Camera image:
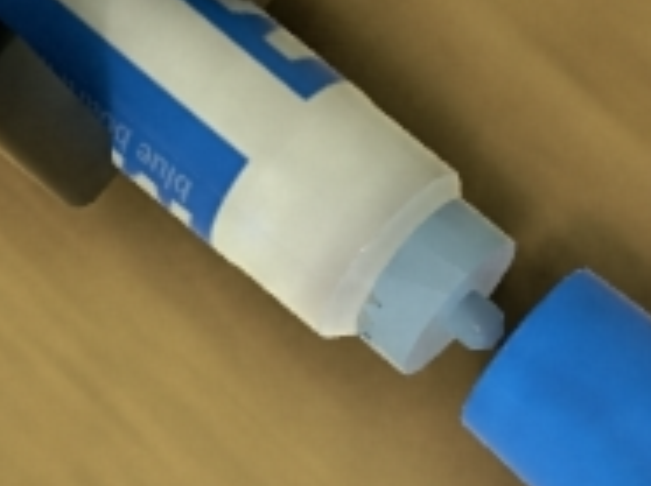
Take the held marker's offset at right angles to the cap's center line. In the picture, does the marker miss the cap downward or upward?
It misses downward in the picture.

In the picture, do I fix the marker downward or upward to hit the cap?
Fix it upward in the picture.

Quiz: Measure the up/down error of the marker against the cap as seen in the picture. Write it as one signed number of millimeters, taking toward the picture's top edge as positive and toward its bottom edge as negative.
-1.0 mm
